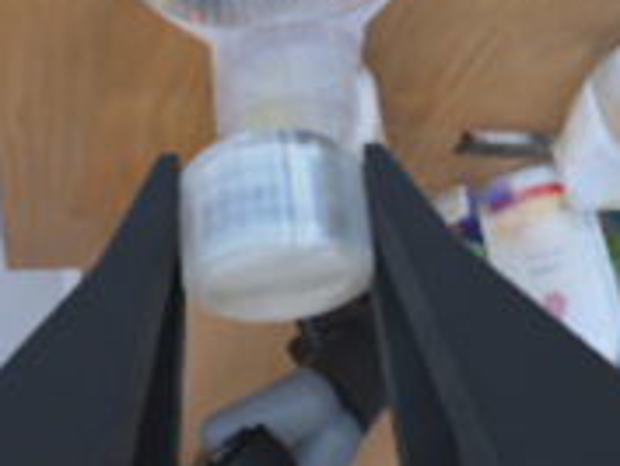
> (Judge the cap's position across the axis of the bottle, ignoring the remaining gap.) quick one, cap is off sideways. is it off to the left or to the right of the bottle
to the left
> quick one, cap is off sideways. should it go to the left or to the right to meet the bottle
to the right
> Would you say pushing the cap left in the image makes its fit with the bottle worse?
Yes
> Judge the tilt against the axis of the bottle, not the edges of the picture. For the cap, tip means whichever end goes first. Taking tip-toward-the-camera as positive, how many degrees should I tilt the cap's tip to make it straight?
7 degrees
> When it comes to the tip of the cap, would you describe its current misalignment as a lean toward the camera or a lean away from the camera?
Away
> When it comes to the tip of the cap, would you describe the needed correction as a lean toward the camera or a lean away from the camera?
Toward
